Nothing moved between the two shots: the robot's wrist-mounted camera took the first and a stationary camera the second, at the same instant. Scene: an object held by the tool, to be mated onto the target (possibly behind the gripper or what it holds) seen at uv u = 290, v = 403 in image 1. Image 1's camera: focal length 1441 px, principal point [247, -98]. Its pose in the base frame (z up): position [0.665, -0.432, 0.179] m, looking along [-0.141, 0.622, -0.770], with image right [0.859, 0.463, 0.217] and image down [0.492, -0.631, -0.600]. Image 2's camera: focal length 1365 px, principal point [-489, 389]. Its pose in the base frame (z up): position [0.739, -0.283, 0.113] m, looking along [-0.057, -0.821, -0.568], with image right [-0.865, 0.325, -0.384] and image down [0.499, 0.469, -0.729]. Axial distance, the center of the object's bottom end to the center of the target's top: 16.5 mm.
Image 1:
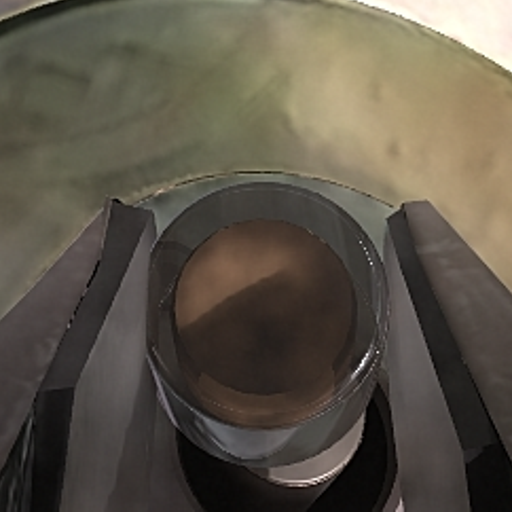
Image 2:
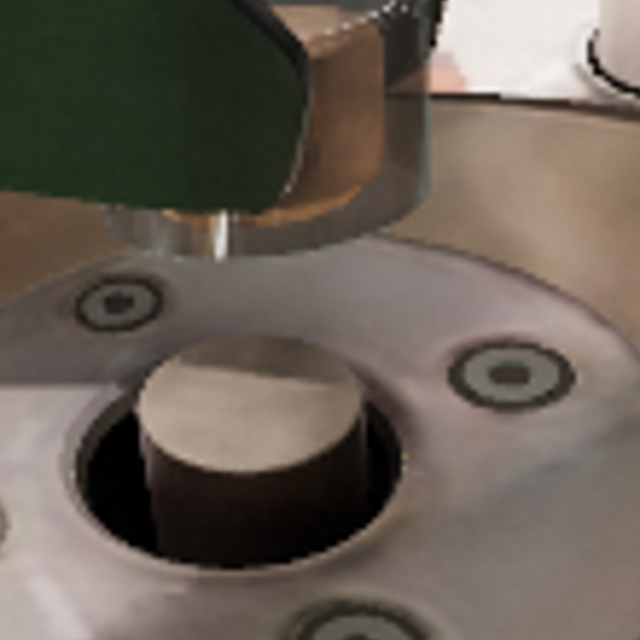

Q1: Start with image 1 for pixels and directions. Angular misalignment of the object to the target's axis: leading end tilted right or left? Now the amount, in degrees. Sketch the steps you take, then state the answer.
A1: Leading end at [264, 347]
10 mm back along its center line: [263, 318]
If it were straight, that would be at [287, 311]
The difference has a component of 22.7 px left
At about 9.71 px/mm, that's 22.7 / 9.71 = 2.3 mm
Its top leans asin(2.3 / 10) = 13° that way, so its leading end points right
So: 13° right
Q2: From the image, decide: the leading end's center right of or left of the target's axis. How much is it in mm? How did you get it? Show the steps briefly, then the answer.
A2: Leading end at [264, 347], target at [290, 403]
Gap along the axis ≈ 16.5 mm
Pushed straight on, it lands at [232, 399]
Its miss has a component of 58.5 px left
Scale that way ≈ 8.47 px/mm
Offset = 58.5 / 8.47 = 6.9 mm
So: 6.9 mm left
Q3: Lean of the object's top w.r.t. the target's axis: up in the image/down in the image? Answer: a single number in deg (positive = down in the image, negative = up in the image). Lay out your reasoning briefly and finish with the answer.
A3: Leading end at [264, 347]
10 mm back along its center line: [263, 318]
If it were straight, that would be at [287, 311]
The difference has a component of 7.9 px down in the image
At about 9.6 px/mm, that's 7.9 / 9.6 = 0.8 mm
Its top leans asin(0.8 / 10) = 5° that way, so its leading end points up in the image
So: 5
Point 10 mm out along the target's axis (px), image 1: [312, 373]
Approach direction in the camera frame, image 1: [-0.22, 0.60, 0.77]
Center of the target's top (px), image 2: [245, 397]
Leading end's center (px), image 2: [260, 205]
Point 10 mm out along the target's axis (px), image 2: [236, 313]
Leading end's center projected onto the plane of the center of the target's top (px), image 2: [273, 348]
